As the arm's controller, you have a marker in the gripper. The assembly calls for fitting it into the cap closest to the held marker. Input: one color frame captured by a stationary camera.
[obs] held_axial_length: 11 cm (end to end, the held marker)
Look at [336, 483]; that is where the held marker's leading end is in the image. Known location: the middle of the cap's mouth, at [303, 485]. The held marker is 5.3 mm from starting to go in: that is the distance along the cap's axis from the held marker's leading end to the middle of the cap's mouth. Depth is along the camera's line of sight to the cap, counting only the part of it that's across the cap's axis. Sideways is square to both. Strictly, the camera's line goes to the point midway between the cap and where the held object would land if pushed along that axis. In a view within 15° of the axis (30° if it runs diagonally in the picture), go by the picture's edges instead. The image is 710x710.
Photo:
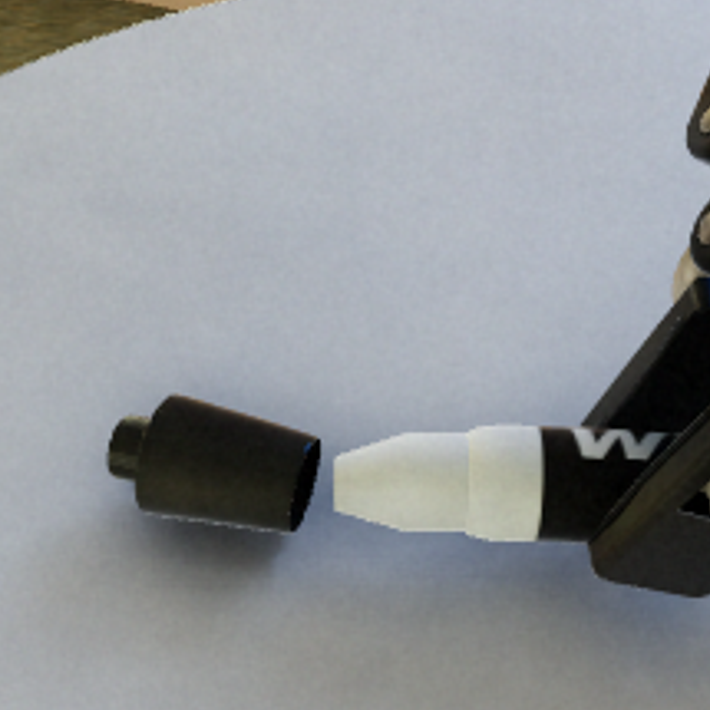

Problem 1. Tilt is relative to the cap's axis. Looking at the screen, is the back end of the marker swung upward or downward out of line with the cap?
upward

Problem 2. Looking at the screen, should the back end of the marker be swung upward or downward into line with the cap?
downward

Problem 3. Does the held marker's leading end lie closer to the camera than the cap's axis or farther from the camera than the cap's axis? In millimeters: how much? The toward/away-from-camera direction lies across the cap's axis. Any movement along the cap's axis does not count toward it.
Can't tell exactly from this view: somewhere between 8 mm closer and 3 mm farther. I'd look again from closer, or from another side.

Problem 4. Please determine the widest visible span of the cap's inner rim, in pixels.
97 px

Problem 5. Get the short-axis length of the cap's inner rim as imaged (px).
18 px

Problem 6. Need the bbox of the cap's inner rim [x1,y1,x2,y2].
[287, 437, 319, 531]

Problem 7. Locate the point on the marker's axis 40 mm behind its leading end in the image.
[611, 487]

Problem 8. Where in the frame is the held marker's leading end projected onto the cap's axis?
[337, 493]

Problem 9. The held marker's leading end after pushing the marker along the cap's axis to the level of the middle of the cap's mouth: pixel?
[301, 475]
